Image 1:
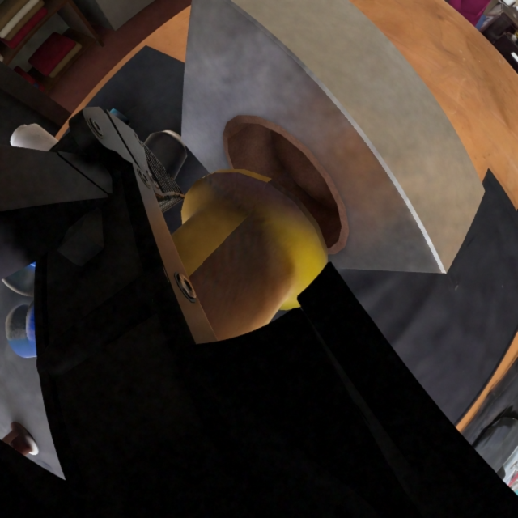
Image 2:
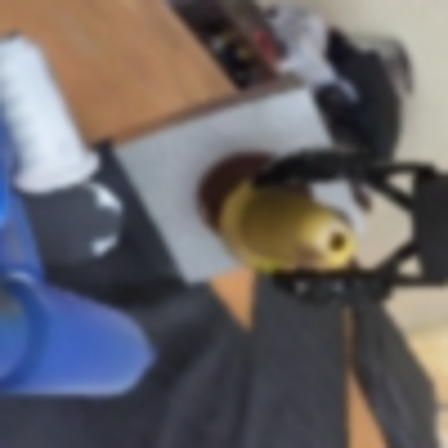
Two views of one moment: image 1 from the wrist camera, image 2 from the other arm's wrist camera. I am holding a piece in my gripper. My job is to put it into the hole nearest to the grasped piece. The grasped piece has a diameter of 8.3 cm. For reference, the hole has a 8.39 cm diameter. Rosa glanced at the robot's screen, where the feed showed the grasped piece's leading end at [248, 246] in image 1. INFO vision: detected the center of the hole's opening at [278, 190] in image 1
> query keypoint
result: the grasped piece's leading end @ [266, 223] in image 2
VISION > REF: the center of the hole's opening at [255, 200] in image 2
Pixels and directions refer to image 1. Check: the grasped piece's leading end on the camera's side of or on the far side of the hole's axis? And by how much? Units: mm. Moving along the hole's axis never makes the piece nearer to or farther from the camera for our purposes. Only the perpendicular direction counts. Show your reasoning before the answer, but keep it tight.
Image 1: leading end at [248, 246], hole at [278, 190]
Image 2: leading end at [266, 223], hole at [255, 200]
Let g be the gap along the axis, d the offset away from image 1's camera, and s the offset downward in image 1
s ≈ 11.9 mm
In image 1 it looks 29.5 mm out along the axis: 0.9 g + 0.43 d - 0.02 s = 29.5
In image 2 it looks 2.9 mm across the axis (right is positive): -0.98 d + 0.19 s = 2.9
Solving: g = 33.4 mm, d = -0.7 mm
Answer: camera's side, 0.7 mm

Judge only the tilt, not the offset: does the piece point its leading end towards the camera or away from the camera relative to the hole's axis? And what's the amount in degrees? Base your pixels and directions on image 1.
away, 29°
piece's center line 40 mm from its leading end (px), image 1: [201, 300]
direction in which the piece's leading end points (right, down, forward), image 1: [0.48, -0.59, 0.65]
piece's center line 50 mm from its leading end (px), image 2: [303, 232]
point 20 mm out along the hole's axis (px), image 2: [257, 207]
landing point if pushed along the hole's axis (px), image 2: [262, 211]
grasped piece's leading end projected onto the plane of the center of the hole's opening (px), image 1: [293, 206]
